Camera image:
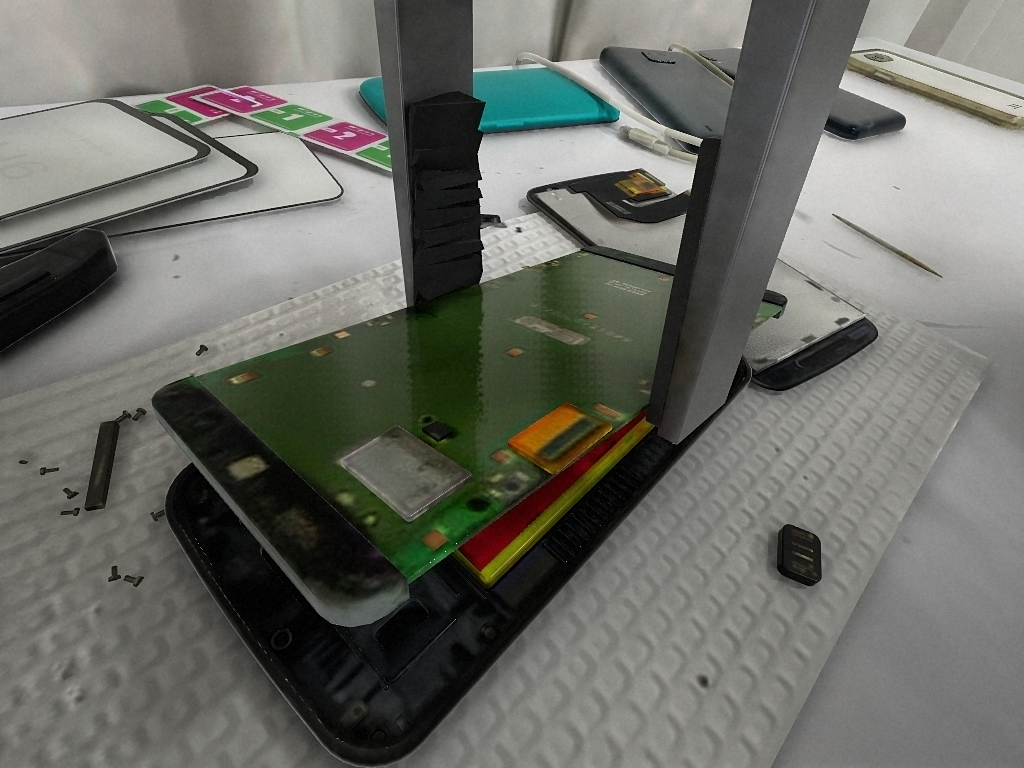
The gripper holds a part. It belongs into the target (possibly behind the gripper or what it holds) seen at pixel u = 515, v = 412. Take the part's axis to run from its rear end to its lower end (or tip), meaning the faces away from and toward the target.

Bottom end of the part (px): [534, 350]
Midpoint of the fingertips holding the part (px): [546, 347]
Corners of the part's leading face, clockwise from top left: [148, 410], [594, 255], [790, 310], [345, 648]
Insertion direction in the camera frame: [-0.13, 0.69, 0.71]
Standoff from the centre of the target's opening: 18.7 mm
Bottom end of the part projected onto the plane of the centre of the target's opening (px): [522, 406]
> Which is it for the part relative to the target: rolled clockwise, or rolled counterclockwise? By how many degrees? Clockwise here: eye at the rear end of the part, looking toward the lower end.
Clockwise, 2 degrees
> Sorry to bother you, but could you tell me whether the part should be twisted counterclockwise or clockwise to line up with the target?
Counterclockwise
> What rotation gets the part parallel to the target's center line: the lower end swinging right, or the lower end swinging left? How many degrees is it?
Left, 8 degrees
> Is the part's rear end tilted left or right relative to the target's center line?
Left
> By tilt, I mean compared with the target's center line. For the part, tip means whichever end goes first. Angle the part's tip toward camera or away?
away
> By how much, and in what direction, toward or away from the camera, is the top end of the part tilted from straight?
14° away from the camera
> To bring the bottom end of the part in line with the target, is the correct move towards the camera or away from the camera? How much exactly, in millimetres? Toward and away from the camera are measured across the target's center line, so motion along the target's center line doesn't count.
Towards, 2.5 mm
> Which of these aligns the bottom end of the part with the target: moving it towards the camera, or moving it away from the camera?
Towards
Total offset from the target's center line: 2.8 mm
